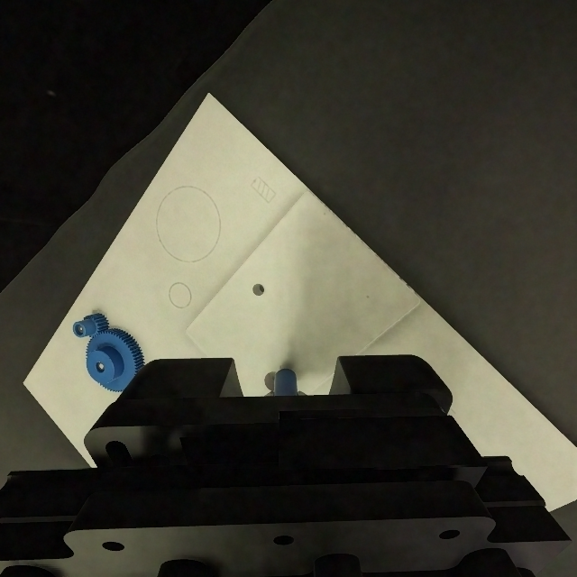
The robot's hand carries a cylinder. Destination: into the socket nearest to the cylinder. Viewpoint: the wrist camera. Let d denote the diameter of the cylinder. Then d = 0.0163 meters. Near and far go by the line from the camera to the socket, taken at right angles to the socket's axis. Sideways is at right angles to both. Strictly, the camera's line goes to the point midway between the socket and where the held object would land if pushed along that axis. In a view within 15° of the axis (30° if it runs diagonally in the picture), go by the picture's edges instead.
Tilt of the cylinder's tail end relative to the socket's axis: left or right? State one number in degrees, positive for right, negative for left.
17

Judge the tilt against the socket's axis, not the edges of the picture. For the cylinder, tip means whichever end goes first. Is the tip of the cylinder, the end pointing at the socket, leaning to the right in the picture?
No

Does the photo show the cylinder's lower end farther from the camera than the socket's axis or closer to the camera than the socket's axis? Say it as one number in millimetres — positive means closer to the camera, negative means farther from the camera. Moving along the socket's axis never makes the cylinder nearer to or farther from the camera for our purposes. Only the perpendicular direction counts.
11

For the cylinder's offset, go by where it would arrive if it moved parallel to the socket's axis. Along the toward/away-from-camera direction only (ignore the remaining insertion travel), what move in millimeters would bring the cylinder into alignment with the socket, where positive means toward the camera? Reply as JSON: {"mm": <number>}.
{"mm": -11}
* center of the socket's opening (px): (274, 382)
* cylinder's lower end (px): (285, 377)
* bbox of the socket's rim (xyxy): [264, 371, 285, 392]
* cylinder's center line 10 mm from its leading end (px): (285, 386)
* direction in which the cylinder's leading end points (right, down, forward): [-0.02, -0.27, 0.96]
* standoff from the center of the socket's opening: 4 mm
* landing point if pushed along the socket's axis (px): (286, 375)
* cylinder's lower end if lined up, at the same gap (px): (273, 384)
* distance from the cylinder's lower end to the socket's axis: 12 mm
